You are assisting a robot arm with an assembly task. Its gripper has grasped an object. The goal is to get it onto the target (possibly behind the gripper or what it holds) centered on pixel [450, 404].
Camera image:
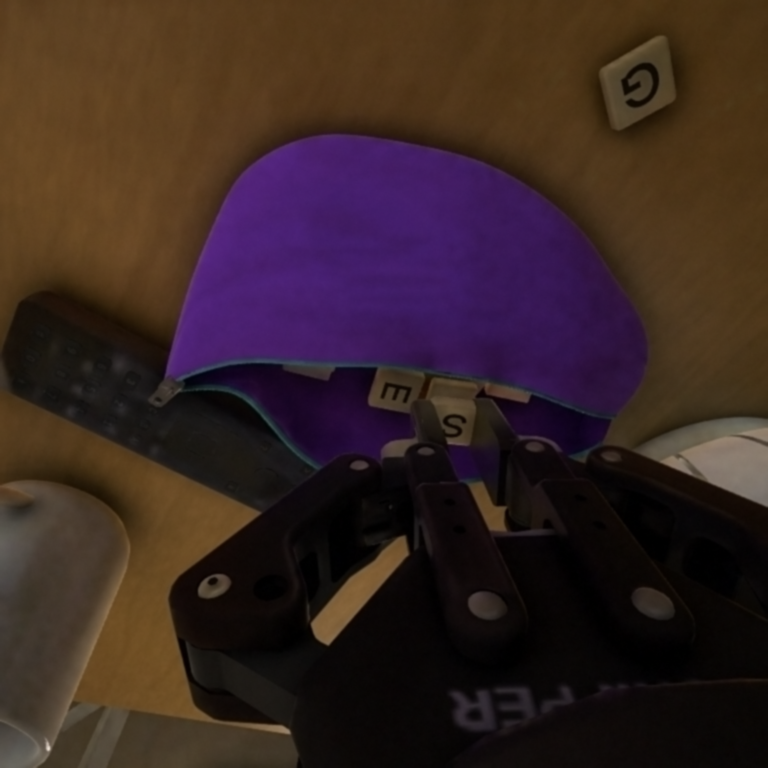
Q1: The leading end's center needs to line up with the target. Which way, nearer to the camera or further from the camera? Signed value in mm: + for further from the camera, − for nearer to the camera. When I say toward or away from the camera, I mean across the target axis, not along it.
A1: 9.8
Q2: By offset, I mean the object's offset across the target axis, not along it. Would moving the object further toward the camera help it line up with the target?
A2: No
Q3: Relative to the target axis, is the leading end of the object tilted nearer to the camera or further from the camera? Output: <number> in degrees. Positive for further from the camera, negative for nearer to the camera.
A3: -3.4
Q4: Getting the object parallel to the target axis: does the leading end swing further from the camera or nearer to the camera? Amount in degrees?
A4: further, 3.4°
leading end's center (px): (450, 417)
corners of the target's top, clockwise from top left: (433, 383), (479, 389), (465, 424), (422, 419)
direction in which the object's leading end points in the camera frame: [-0.04, -0.63, 0.78]
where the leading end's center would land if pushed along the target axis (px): (443, 386)
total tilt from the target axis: 3.5°
